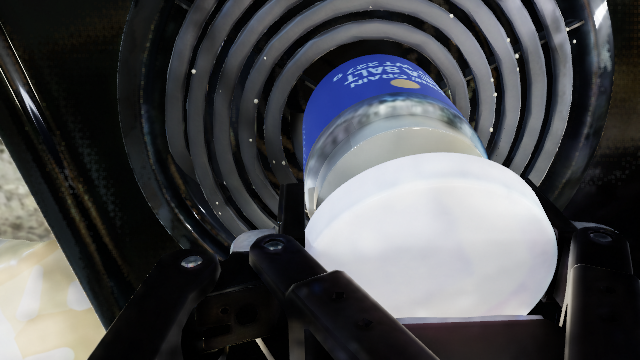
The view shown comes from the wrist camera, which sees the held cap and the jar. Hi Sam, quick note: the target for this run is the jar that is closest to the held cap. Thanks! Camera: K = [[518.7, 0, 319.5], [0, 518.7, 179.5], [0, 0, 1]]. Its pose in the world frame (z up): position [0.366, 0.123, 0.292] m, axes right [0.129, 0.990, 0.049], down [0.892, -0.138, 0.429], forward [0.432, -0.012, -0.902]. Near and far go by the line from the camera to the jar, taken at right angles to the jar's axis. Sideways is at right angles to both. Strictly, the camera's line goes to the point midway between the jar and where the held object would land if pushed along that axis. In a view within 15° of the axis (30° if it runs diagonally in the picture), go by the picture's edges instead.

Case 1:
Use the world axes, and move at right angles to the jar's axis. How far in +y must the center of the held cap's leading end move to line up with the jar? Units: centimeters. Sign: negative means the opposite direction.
0.1
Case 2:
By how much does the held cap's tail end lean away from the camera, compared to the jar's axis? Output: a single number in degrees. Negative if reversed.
9.6
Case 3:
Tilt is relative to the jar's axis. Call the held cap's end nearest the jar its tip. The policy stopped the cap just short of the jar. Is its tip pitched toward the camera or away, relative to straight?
Its tip is pitched toward the camera.
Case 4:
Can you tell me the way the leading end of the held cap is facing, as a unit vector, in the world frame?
[-0.18, 0.03, -0.98]
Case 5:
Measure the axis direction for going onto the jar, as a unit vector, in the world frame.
[0.00, 0.00, -1.00]
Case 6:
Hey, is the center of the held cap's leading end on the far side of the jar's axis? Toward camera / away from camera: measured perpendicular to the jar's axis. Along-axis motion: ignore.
No
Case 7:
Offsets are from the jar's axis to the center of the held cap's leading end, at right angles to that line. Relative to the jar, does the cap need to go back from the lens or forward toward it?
Back from the lens, 3 mm.
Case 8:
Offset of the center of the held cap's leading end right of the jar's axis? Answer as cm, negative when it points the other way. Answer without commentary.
-0.1
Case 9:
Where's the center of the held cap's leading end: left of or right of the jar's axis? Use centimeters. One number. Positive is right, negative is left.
-0.1
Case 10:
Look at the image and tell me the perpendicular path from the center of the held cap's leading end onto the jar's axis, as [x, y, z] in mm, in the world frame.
[2.4, 1.3, 0.0]
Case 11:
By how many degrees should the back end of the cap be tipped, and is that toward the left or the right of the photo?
4.3°, toward the right.
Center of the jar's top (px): [406, 213]
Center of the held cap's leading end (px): [420, 252]
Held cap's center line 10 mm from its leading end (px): [427, 279]
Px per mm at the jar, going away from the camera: 2.7
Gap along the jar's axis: 2.6 cm
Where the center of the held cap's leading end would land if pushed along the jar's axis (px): [402, 207]
